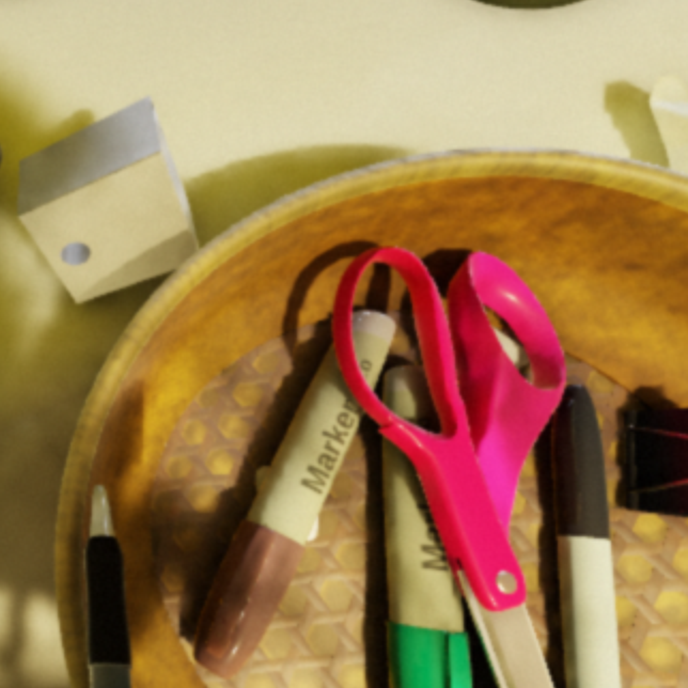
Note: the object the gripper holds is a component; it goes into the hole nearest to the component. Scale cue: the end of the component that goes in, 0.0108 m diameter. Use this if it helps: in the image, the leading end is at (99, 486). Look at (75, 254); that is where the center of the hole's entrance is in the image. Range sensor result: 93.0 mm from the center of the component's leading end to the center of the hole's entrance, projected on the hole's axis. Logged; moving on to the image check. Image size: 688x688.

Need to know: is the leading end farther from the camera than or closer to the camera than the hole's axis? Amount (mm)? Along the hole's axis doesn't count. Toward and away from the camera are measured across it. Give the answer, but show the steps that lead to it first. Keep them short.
Leading end at (99, 486), hole at (75, 254)
Gap along the axis ≈ 93.0 mm
Pushed straight in, it lands at (85, 263)
Its miss has a component of 10.4 px farther from the camera
Scale that way ≈ 1.96 px/mm
Offset = 10.4 / 1.96 = 5.3 mm
Final answer: Farther, 5.3 mm

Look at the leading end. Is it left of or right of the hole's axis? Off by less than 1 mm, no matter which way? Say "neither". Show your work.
Leading end at (99, 486), hole at (75, 254)
Gap along the axis ≈ 93.0 mm
Pushed straight in, it lands at (85, 263)
Its miss has a component of 9.2 px right
Scale that way ≈ 2.65 px/mm
Offset = 9.2 / 2.65 = 3.5 mm
Final answer: Right
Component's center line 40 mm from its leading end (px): (107, 631)
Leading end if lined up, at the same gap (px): (86, 479)
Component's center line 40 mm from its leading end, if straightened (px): (108, 631)
